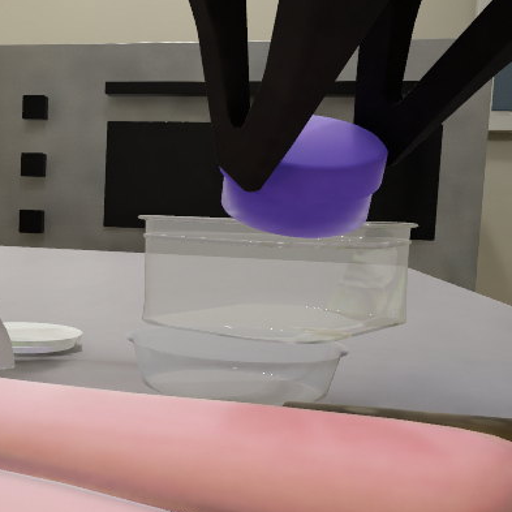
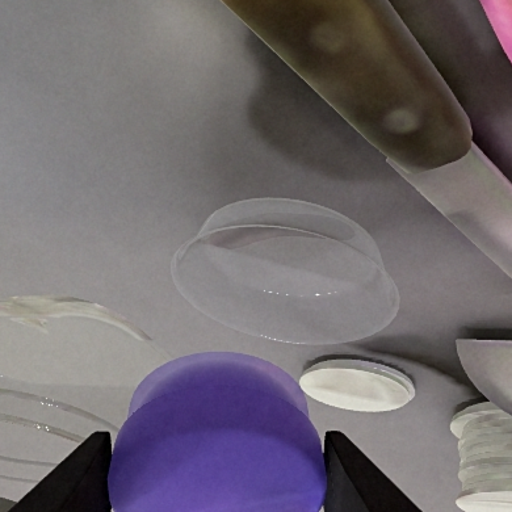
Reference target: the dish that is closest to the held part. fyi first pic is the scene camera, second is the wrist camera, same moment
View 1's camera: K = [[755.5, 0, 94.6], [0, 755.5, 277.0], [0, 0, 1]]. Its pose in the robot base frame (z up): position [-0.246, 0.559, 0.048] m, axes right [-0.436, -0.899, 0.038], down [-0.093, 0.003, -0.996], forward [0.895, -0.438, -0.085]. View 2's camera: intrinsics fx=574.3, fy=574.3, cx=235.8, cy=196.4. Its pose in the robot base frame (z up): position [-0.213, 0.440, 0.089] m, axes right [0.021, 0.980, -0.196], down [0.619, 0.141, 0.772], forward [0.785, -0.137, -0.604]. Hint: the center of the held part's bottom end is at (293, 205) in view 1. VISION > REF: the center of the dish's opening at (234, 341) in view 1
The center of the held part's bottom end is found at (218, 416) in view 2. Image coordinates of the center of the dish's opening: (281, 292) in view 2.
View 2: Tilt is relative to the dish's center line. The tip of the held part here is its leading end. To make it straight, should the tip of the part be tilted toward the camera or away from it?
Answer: The tip should be tilted 23.4° toward the camera.
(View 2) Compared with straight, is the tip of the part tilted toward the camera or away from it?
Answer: The tip is tilted 23.4° away from the camera.
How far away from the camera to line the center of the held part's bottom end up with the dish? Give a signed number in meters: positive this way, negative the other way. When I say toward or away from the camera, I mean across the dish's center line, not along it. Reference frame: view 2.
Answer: 0.0103
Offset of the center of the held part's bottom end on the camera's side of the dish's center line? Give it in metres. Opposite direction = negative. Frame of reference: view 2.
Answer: 0.0103
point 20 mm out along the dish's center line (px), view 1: (238, 269)
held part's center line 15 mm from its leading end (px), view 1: (302, 151)
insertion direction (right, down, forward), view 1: [-0.04, 1.00, 0.08]
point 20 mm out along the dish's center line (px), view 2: (269, 364)
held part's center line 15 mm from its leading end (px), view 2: (217, 481)
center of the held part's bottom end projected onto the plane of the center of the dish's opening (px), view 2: (250, 265)
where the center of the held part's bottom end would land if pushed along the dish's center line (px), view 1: (284, 347)
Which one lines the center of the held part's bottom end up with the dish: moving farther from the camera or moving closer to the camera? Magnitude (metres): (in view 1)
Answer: farther, 0.0034 m
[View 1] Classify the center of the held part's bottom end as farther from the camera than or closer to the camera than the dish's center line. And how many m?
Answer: closer, 0.0034 m
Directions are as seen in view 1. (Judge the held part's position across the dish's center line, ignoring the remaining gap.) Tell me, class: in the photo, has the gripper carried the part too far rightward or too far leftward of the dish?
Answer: It has carried it too far rightward.
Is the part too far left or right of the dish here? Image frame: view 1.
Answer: right
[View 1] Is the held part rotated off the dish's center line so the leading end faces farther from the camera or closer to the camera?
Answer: farther
